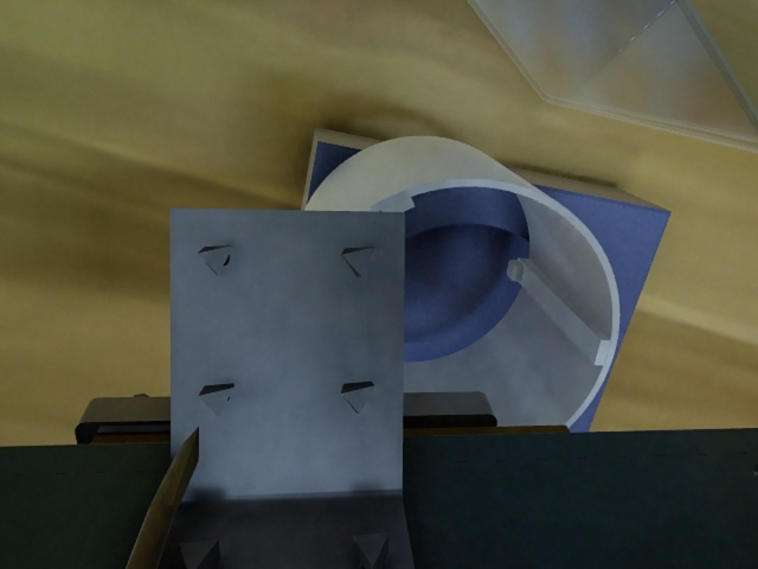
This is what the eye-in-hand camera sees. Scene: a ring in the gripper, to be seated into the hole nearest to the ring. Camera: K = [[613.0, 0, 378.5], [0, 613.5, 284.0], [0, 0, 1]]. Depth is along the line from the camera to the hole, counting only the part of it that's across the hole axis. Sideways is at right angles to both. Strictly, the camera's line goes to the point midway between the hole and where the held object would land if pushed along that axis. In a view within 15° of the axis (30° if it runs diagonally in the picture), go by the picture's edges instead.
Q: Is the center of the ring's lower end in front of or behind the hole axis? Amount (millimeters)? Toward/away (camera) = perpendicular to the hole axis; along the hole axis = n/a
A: in front, 34.7 mm
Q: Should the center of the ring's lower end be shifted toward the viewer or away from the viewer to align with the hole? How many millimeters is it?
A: away, 34.7 mm
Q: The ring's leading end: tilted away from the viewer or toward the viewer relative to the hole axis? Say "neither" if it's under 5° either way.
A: neither
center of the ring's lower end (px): (416, 259)
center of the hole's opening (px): (457, 336)
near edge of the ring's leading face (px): (357, 152)
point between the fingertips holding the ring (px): (300, 299)
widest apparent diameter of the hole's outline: 233 px
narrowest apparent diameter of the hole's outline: 205 px
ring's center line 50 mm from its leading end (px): (447, 323)
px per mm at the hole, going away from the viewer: 2.4
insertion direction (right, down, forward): [-0.12, -0.35, 0.93]
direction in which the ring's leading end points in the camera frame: [-0.10, -0.37, 0.92]
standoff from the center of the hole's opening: 2.7 mm
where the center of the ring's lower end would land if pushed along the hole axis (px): (415, 257)
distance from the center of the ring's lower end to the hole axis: 34.7 mm
